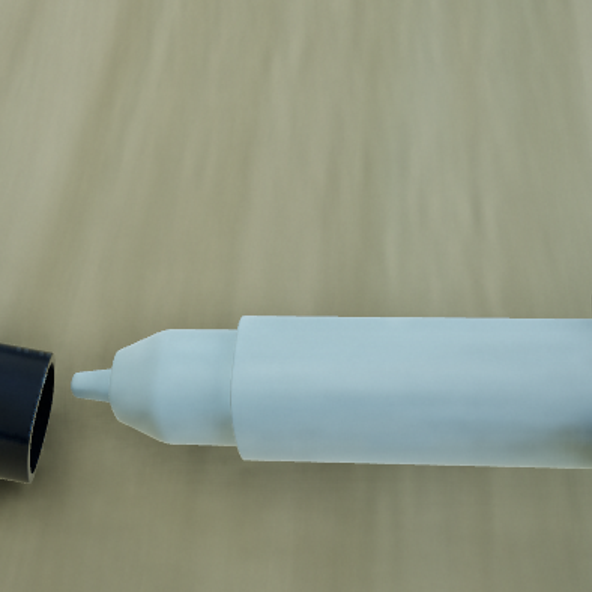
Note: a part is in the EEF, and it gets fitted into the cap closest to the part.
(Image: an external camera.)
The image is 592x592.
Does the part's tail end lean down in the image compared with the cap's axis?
no
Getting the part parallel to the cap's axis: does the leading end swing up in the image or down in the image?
up
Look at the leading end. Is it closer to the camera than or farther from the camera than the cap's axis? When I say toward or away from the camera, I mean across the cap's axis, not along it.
closer
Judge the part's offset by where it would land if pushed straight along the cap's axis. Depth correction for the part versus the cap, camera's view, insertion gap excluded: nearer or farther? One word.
farther
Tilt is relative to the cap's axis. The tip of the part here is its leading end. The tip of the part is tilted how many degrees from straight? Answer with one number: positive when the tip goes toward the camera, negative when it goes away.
-13°
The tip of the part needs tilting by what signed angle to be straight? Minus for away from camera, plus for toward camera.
+13°
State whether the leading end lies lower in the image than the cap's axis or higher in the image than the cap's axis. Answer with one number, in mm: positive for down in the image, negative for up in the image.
-5.5
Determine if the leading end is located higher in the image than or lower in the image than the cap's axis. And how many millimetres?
5.5 mm higher
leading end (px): [71, 385]
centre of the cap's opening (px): [42, 418]
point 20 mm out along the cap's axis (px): [176, 443]
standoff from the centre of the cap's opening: 3.5 mm
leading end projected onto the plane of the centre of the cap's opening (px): [47, 380]
